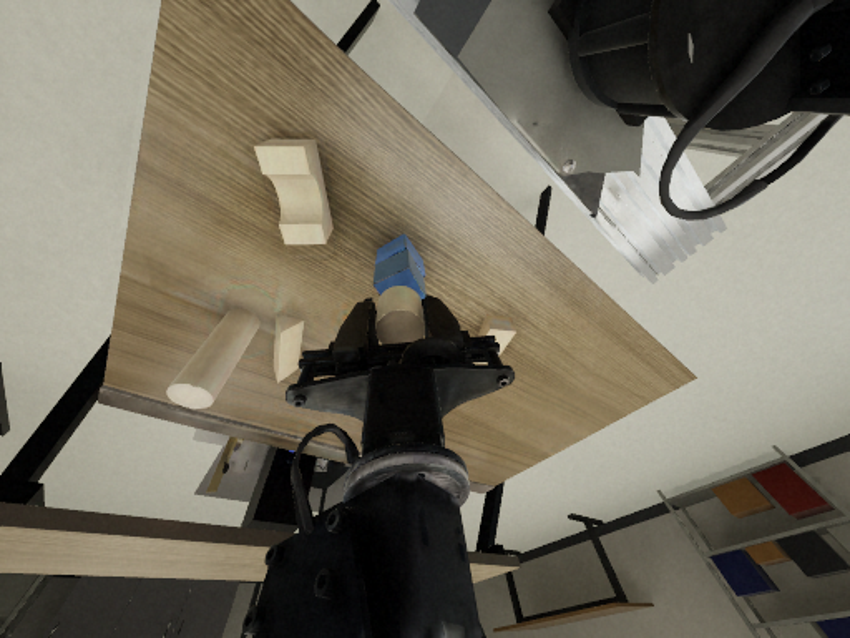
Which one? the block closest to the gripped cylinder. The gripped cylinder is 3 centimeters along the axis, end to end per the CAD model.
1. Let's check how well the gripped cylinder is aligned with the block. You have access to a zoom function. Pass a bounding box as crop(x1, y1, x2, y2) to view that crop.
crop(340, 200, 510, 370)
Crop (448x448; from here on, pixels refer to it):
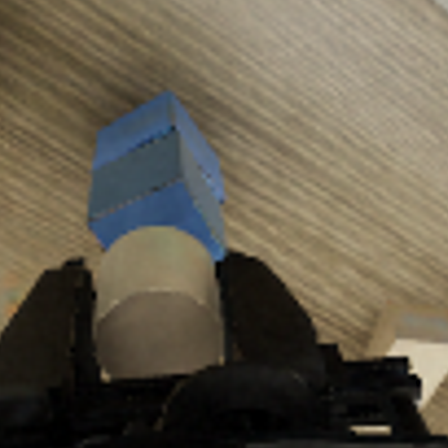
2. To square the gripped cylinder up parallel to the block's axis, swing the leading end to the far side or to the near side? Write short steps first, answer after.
Leading end at (157, 277)
30 mm back along its center line: (159, 345)
If it were straight, that would be at (159, 354)
The difference has a component of 8.9 px to the near side
At about 3.41 px/mm, that's 8.9 / 3.41 = 2.6 mm
Its tail end leans asin(2.6 / 30) = 5° that way, so its leading end points to the far side
=> near side
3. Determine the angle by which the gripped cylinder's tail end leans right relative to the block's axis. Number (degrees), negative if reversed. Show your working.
Leading end at (157, 277)
30 mm back along its center line: (159, 345)
If it were straight, that would be at (159, 354)
The difference has a component of 0.0 px left
At about 4.57 px/mm, that's 0.0 / 4.57 = 0.0 mm
Its tail end leans asin(0.0 / 30) = 0° that way
=> 0
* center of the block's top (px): (158, 242)
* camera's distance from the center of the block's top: 20.0 cm
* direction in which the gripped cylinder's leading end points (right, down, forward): [-0.09, -0.55, 0.83]
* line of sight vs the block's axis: 33°
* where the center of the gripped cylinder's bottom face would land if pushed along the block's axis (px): (157, 243)
